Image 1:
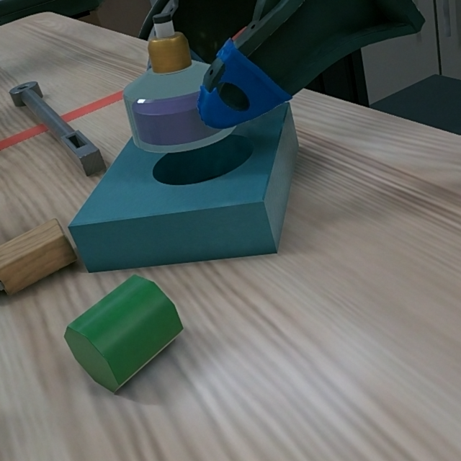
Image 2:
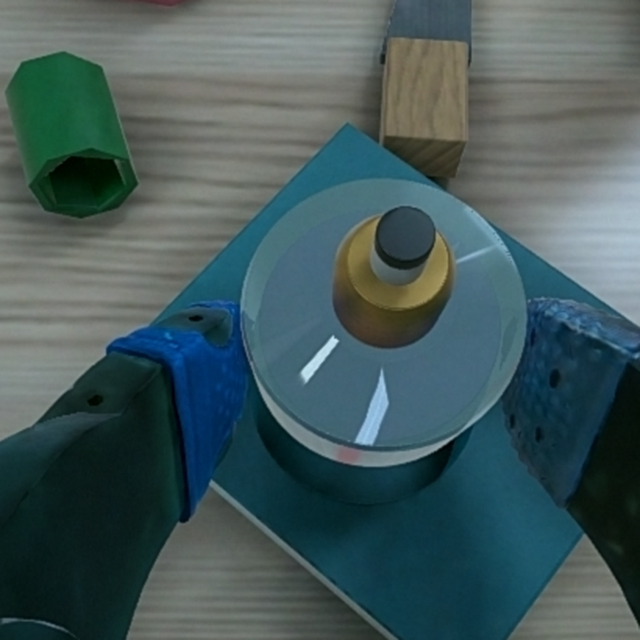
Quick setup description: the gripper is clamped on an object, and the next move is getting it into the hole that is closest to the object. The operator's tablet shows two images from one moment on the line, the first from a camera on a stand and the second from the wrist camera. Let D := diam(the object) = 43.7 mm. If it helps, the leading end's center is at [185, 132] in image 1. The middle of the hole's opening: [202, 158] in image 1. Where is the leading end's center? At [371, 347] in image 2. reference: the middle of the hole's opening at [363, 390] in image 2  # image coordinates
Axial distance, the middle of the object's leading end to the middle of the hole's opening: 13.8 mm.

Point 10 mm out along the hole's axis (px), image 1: [196, 137]
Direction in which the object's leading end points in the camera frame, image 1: [0.16, 0.86, 0.48]
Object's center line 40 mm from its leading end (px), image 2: [398, 260]
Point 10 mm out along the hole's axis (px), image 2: [367, 374]
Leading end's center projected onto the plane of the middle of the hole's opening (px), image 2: [365, 373]
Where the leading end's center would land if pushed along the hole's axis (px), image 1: [194, 161]
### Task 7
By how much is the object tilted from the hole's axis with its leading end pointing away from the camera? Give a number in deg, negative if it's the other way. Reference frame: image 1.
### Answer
-1
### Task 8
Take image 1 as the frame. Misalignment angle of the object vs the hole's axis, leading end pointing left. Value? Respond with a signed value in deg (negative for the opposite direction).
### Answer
6
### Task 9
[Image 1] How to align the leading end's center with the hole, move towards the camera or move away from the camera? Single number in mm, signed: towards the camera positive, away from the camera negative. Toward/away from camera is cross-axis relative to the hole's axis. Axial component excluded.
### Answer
-0.8
